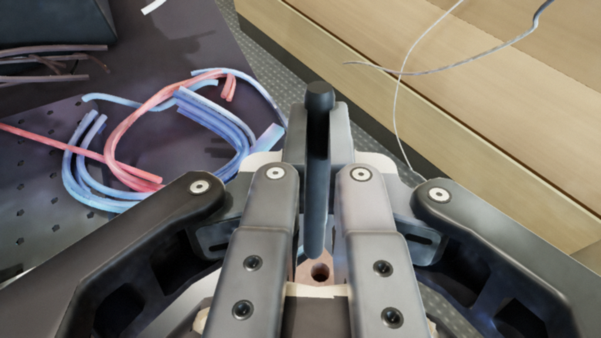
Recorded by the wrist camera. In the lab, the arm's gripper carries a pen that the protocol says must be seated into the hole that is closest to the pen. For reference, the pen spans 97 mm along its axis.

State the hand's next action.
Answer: Tilt the pen's top 16° towards the camera, pivoting on its leading end. Shift the pen 4.1 mm right and 2.2 mm towards the camera. Then push it straight in.
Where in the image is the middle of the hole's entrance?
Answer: (320, 272)
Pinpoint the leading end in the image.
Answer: (313, 252)
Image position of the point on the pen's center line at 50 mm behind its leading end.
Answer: (315, 186)
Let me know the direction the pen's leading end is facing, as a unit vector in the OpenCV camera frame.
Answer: [0.00, 0.74, 0.68]
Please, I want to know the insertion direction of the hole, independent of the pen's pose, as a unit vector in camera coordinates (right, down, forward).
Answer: [0.04, 0.53, 0.85]
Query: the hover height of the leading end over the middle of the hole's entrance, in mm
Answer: 30.2 mm
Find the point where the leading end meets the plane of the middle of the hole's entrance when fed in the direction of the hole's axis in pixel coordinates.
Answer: (313, 268)
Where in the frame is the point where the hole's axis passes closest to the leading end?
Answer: (321, 256)
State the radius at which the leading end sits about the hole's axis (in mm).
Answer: 4.7 mm
